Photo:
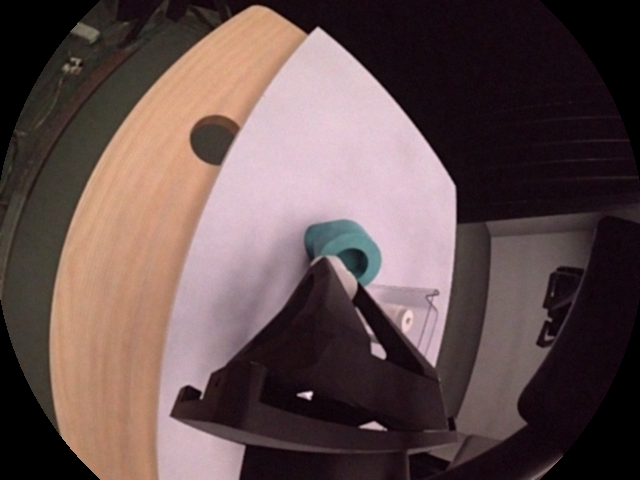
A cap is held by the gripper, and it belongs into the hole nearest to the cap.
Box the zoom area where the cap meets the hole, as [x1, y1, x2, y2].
[220, 180, 390, 350]
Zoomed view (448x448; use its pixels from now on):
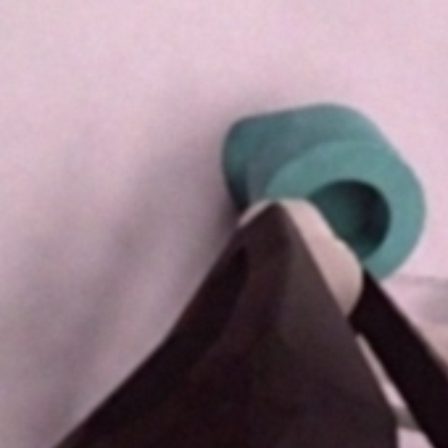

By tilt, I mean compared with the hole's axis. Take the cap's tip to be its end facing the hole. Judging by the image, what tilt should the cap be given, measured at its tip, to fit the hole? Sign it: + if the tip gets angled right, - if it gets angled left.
5°
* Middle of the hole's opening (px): (343, 224)
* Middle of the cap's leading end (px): (280, 239)
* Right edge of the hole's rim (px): (390, 208)
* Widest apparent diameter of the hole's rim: 100 px
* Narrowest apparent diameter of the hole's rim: 85 px
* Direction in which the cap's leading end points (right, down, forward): [-0.16, -0.30, 0.94]
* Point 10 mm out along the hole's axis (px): (351, 243)
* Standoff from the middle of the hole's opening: 3.6 mm
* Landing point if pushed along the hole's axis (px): (279, 233)
